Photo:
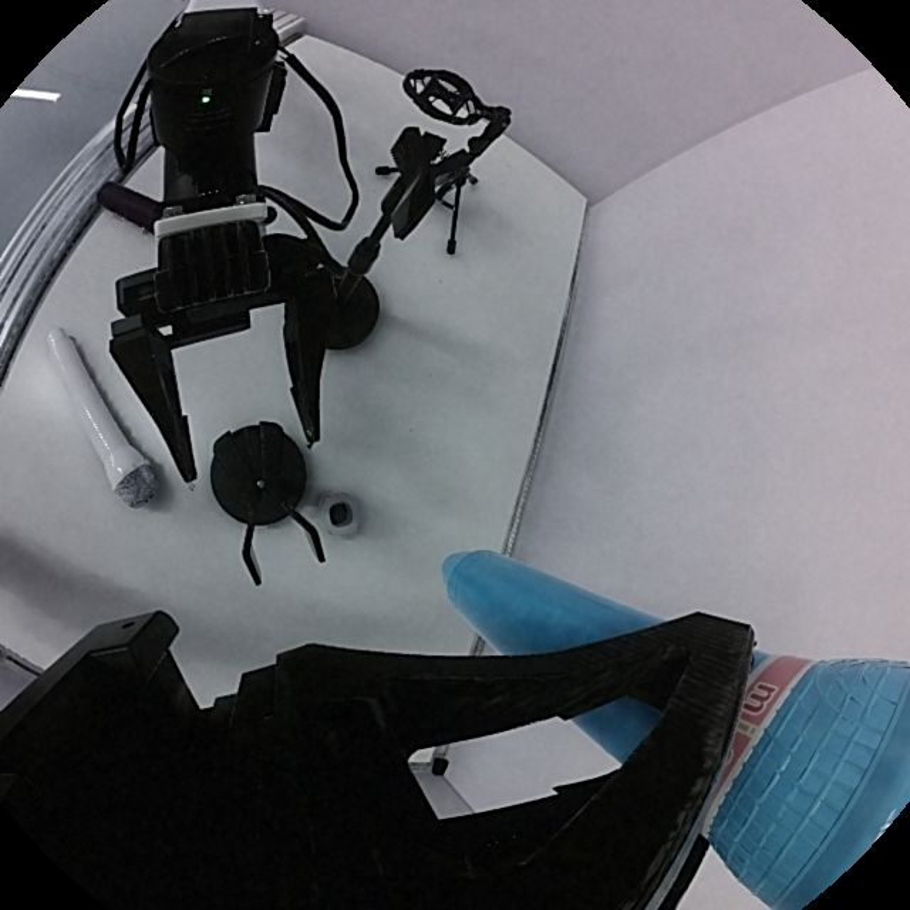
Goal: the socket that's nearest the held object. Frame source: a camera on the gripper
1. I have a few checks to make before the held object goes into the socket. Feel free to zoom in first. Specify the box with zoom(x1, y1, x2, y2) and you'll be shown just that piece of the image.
zoom(300, 400, 610, 710)
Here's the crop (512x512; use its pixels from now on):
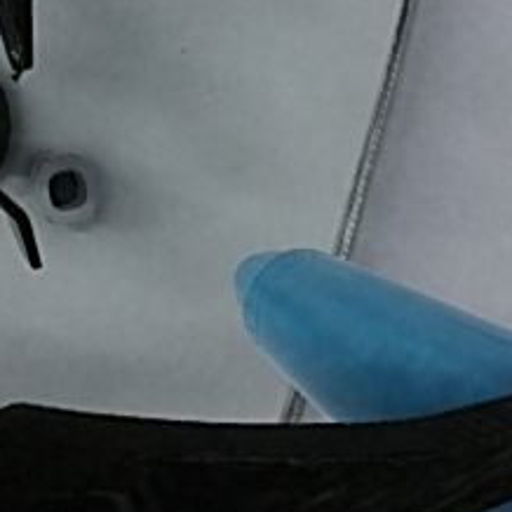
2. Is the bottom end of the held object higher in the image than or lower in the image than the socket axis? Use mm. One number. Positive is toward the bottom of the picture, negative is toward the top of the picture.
+7.5
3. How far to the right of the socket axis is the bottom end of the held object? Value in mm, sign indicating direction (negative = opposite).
+10.4
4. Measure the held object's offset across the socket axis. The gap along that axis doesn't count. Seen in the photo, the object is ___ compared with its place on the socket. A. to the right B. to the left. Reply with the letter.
A
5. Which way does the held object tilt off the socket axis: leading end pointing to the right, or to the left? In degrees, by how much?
Right, 10°
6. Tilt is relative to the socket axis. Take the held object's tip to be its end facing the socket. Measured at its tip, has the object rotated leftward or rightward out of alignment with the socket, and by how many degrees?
Rightward, 10°
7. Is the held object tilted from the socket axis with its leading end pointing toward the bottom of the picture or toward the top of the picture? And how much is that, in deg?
Up, 1°
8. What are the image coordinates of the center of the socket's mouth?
[67, 190]
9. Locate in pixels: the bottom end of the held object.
[257, 276]
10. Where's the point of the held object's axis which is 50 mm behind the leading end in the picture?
[320, 320]
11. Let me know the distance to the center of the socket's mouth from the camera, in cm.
43.1 cm
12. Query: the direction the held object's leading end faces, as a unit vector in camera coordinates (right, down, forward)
[-0.32, 0.04, 0.95]
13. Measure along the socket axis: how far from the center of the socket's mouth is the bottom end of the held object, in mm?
Hard to tell from nearly end-on: probably 201 to 245 mm. A look from the side would help.
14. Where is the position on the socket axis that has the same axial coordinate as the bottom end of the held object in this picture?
[227, 256]
